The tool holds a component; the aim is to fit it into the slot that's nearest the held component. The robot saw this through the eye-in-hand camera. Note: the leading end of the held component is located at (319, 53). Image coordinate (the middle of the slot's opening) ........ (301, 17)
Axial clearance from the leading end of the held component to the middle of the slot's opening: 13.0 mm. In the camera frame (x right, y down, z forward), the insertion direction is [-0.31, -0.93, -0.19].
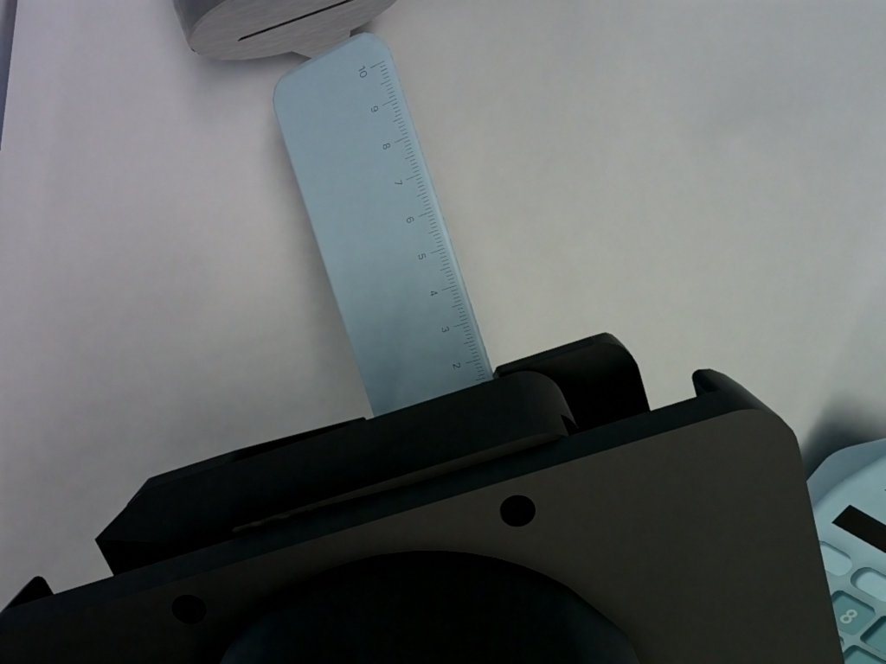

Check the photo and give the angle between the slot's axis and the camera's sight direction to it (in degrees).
74°

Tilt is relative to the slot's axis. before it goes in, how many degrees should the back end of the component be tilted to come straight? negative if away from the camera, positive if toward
-9°

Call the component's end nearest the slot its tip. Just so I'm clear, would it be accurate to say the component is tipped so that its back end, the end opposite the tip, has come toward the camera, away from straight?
Yes

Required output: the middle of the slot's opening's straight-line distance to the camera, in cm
20.9 cm

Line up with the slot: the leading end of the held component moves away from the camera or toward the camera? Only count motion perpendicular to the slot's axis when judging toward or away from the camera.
away

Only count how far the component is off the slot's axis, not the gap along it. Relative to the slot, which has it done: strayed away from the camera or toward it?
toward

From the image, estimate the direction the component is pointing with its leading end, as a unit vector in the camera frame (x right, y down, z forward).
[-0.31, -0.95, -0.03]

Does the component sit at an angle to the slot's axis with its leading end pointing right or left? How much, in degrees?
right, 1°

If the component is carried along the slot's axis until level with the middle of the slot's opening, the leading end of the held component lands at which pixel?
(302, 3)

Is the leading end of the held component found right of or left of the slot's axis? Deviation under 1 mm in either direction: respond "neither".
right

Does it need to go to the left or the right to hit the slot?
left

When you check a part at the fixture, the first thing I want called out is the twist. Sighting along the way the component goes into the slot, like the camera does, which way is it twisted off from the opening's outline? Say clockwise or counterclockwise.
counterclockwise

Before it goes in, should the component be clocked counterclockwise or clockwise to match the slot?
clockwise

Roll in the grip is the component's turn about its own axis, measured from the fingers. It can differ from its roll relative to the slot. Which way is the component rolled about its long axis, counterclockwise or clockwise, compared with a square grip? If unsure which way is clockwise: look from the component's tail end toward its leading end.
counterclockwise

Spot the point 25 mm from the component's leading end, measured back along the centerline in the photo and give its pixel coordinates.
(348, 143)
